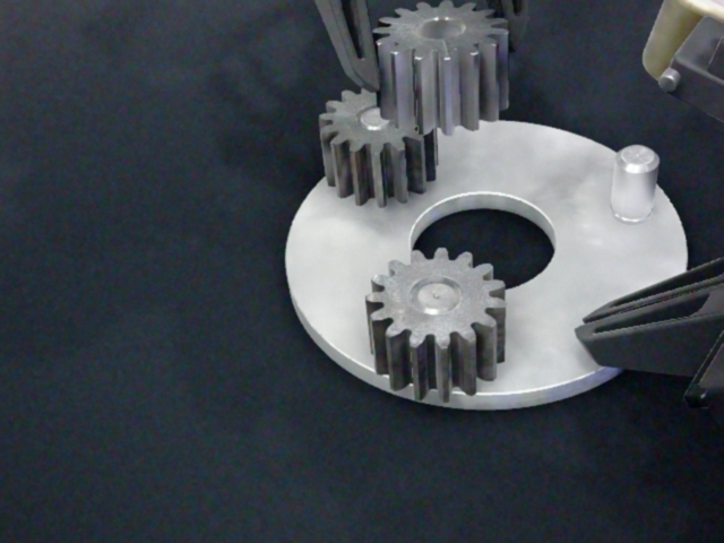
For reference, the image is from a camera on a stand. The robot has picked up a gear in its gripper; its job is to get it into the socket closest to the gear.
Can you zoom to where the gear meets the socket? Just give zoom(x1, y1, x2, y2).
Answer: zoom(300, 0, 710, 410)
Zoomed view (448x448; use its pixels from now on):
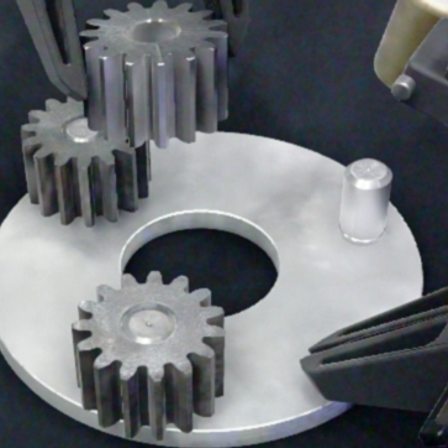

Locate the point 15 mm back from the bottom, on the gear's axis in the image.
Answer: [154, 67]

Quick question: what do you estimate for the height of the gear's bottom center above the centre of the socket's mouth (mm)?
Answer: 50.2

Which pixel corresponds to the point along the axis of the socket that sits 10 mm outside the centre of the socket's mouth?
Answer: [199, 238]

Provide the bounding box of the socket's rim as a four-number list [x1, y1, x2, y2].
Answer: [121, 210, 279, 319]

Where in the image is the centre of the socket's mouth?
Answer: [199, 262]

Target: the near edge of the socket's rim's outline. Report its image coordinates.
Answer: [201, 319]

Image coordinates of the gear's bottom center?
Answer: [155, 113]

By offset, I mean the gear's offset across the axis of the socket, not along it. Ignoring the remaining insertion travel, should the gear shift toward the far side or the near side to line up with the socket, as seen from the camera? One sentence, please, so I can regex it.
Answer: It should shift toward the near side.

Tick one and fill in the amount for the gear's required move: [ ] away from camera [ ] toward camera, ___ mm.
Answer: Toward camera, 10.8 mm

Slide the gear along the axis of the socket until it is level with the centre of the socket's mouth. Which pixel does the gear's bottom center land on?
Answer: [159, 240]

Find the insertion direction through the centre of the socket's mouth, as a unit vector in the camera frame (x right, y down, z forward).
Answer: [0.08, 0.71, 0.70]

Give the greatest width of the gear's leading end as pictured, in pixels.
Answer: 142

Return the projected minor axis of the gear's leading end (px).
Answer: 68

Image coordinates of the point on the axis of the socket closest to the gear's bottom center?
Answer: [199, 134]

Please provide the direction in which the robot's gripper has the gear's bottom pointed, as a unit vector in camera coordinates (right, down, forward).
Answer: [0.07, 0.80, 0.59]

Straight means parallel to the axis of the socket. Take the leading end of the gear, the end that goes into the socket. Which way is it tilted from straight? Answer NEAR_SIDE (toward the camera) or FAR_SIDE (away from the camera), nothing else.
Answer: NEAR_SIDE

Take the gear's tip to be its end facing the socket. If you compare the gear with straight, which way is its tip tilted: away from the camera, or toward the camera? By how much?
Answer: Toward the camera, 8 degrees
